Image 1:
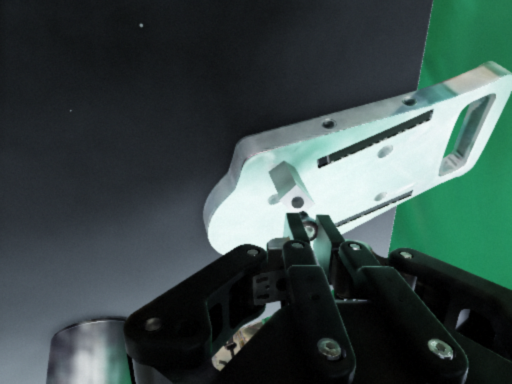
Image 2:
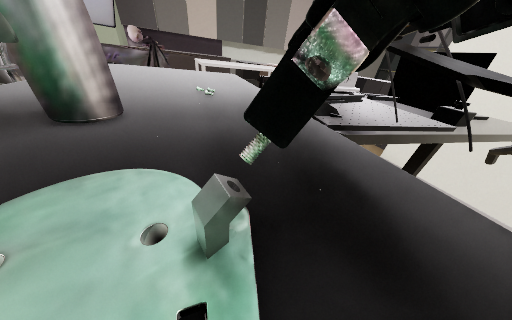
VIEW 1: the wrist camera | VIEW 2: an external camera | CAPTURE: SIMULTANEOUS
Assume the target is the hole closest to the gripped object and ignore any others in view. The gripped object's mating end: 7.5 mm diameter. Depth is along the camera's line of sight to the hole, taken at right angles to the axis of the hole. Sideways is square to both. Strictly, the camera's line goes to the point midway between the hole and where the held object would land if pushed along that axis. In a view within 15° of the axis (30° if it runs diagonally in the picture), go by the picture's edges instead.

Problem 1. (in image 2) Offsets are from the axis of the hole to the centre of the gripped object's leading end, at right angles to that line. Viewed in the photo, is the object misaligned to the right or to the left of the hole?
Left
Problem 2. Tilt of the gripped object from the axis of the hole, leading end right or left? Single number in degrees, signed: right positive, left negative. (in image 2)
-1
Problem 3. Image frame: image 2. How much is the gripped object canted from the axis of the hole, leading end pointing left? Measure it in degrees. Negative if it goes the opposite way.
+1
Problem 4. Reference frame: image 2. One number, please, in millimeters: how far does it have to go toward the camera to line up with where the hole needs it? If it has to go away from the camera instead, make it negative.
-2.3 mm
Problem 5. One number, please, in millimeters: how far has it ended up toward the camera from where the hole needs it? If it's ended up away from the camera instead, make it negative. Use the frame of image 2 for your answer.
+2.3 mm
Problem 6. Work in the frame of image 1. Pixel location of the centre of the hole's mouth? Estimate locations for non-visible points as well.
(297, 202)
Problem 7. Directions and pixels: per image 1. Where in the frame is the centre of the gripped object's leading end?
(302, 216)
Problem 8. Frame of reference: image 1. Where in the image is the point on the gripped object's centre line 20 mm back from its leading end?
(307, 229)
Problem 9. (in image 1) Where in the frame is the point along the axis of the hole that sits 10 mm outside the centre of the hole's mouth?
(299, 207)
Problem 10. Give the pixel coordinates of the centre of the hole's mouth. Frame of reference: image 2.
(233, 186)
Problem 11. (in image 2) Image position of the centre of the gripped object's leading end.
(245, 159)
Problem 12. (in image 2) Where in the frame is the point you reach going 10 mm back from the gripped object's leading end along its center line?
(259, 143)
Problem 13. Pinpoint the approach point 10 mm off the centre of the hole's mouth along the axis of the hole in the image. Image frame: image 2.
(246, 171)
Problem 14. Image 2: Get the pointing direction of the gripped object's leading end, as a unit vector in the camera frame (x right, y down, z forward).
[-0.65, 0.74, 0.15]
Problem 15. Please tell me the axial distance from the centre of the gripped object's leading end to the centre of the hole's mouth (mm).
14.7 mm
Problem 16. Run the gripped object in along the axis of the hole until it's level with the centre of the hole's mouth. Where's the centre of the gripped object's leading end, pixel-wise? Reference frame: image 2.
(226, 182)
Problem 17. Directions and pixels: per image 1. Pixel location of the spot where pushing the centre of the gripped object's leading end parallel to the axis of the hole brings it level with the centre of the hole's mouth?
(299, 209)
